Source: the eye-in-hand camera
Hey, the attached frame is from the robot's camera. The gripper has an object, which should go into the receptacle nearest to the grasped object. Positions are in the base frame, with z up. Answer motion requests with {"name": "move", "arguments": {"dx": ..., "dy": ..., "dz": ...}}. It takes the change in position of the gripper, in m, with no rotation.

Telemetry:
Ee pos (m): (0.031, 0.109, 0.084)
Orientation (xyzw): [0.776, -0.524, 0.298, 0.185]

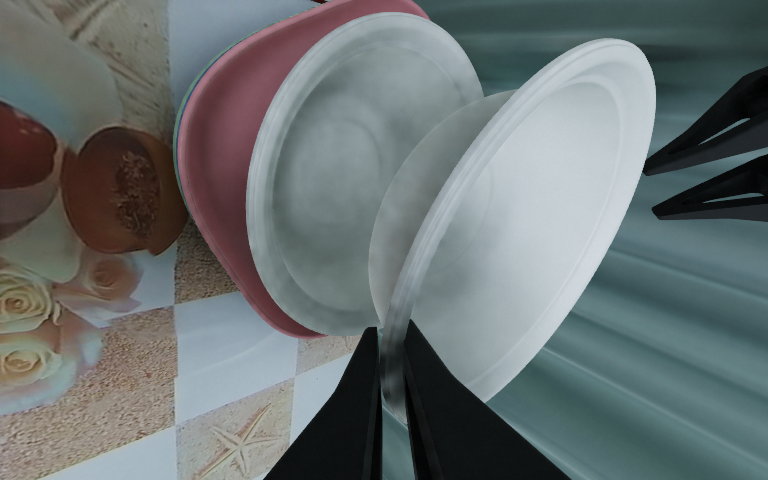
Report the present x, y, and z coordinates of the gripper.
(0.031, 0.109, 0.084)
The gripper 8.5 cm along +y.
{"name": "move", "arguments": {"dx": 0.000, "dy": 0.085, "dz": 0.000}}
